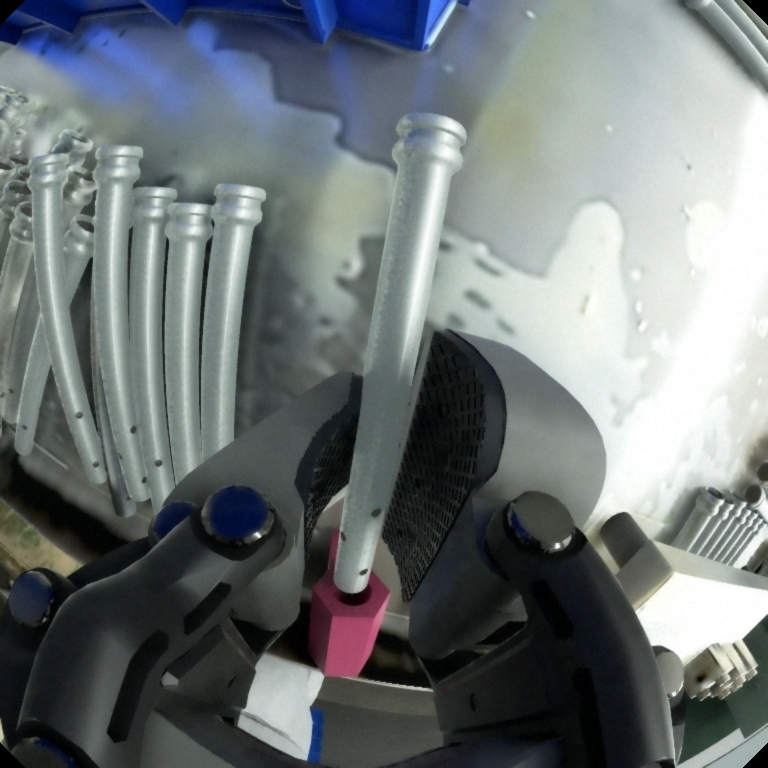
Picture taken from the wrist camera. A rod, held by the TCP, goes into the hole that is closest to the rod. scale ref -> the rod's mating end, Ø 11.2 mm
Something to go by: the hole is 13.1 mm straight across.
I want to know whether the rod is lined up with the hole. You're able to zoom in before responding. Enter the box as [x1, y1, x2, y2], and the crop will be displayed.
[280, 490, 420, 630]
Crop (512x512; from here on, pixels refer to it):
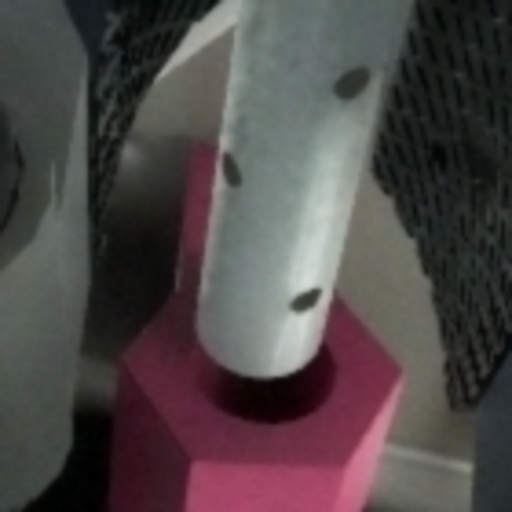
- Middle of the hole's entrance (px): (263,366)
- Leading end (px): (258,332)
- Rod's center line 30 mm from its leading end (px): (302,90)
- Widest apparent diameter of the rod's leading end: 126 px
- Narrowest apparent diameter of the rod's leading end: 93 px
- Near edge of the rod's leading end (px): (249,379)
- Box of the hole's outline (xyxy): [190, 311, 336, 423]
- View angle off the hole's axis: 37.5°
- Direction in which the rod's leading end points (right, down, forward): [-0.17, 0.93, 0.34]
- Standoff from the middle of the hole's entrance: 2.3 mm
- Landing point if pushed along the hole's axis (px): (255,347)

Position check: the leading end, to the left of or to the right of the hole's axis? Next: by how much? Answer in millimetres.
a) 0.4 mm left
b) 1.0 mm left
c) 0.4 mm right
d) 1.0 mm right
b

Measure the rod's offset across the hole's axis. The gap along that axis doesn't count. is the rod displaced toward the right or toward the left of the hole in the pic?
toward the left

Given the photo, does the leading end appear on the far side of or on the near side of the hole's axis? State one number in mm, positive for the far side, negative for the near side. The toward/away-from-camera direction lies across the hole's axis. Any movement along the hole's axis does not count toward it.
2.0

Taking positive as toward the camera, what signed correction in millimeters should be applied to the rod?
+2.0 mm

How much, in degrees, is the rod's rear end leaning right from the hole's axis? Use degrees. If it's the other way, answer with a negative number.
0.1
